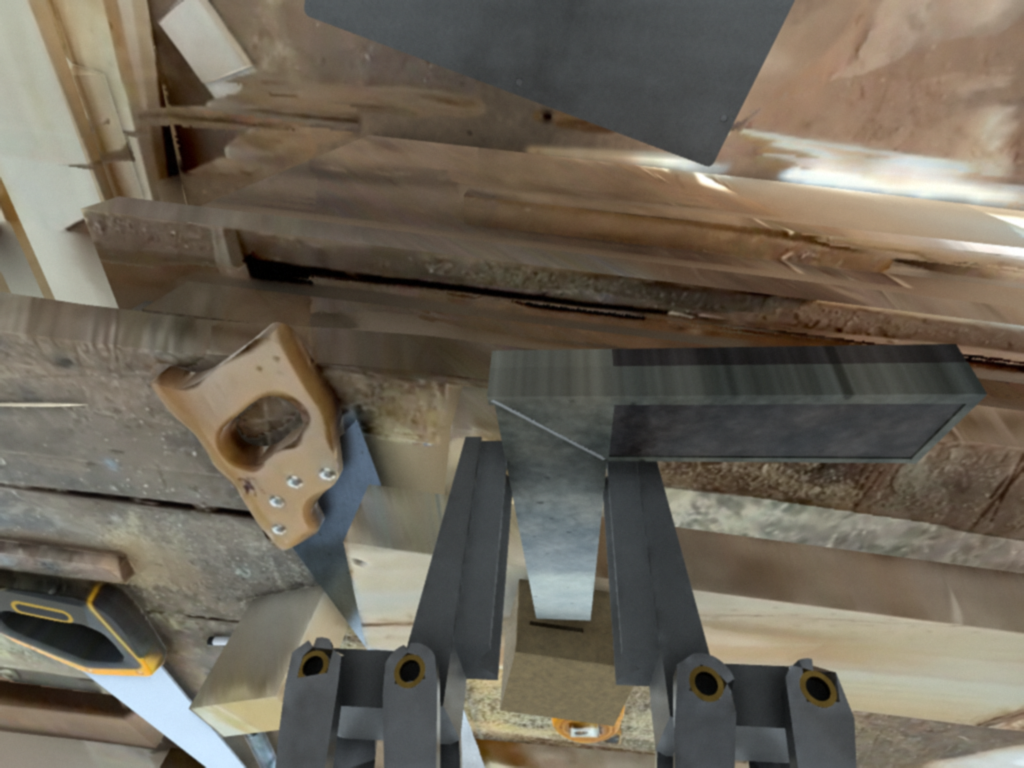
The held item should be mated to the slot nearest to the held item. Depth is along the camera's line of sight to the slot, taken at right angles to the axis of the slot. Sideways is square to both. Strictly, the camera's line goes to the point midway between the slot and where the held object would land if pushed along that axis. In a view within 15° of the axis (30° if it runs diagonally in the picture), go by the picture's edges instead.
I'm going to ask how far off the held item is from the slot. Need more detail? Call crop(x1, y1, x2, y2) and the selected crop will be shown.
crop(480, 470, 700, 690)
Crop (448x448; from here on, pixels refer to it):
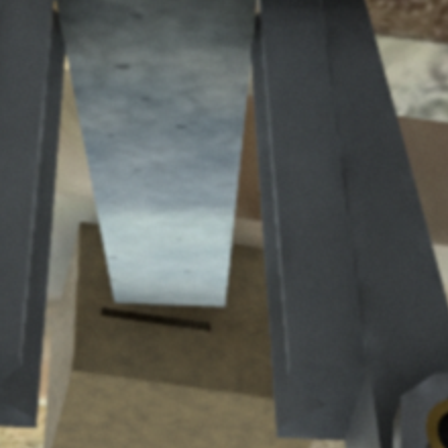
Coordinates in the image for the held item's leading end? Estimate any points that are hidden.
[169, 301]
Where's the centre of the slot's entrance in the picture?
[155, 319]
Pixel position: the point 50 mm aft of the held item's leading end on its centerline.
[166, 239]
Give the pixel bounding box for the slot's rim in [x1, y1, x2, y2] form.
[100, 307, 210, 331]
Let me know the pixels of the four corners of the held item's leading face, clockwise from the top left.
[115, 296], [224, 300], [224, 306], [114, 302]
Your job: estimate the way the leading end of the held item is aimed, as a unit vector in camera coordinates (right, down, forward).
[0.09, 0.61, 0.79]
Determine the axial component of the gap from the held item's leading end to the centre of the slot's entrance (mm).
9 mm
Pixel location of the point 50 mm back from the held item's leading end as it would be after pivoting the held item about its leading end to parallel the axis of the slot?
[213, 168]
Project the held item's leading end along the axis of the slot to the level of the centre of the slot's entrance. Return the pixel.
[162, 321]
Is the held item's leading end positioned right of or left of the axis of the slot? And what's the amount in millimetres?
Right, 2 mm
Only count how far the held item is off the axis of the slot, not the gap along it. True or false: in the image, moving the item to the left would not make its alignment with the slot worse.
True
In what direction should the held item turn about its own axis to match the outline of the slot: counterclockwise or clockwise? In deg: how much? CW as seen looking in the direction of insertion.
Clockwise, 0.6°
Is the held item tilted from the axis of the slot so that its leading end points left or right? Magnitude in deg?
Right, 5.4°
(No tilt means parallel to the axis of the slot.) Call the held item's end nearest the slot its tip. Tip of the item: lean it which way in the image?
Left
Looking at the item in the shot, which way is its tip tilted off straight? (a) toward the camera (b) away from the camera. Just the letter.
b
